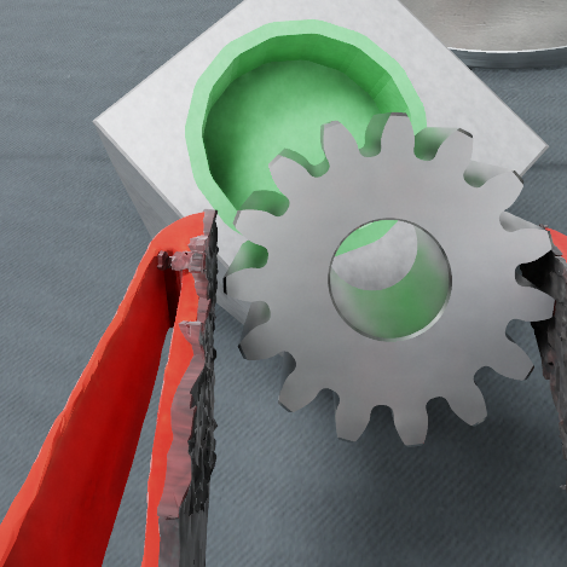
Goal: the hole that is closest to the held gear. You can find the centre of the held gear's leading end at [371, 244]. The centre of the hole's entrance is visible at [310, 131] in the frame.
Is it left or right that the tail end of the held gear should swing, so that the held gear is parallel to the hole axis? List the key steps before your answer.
Leading end at [371, 244]
20 mm back along its center line: [384, 270]
If it were straight, that would be at [408, 227]
The difference has a component of 23.3 px left
At about 7.13 px/mm, that's 23.3 / 7.13 = 3.3 mm
Its tail end leans asin(3.3 / 20) = 9° that way, so its leading end points right
Final answer: Right

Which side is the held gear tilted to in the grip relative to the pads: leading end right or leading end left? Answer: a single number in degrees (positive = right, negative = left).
0

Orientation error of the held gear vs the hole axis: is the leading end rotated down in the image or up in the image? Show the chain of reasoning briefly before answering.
Leading end at [371, 244]
20 mm back along its center line: [384, 270]
If it were straight, that would be at [408, 227]
The difference has a component of 42.6 px down in the image
At about 7.5 px/mm, that's 42.6 / 7.5 = 5.7 mm
Its tail end leans asin(5.7 / 20) = 17° that way, so its leading end points up in the image
Final answer: Up

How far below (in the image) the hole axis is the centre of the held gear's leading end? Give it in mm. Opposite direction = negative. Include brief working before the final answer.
Leading end at [371, 244], hole at [310, 131]
Gap along the axis ≈ 21.6 mm
Pushed straight in, it lands at [343, 256]
Its miss has a component of 124.1 px down in the image
Scale that way ≈ 4.96 px/mm
Offset = 124.1 / 4.96 = 25.0 mm
Final answer: 25.0

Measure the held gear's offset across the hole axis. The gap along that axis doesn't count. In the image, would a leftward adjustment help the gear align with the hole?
Yes

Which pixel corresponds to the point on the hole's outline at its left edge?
[201, 127]

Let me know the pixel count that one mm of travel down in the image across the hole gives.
4.7

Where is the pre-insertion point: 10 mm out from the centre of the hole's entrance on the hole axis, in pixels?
[319, 117]

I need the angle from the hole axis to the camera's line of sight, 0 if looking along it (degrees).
19°
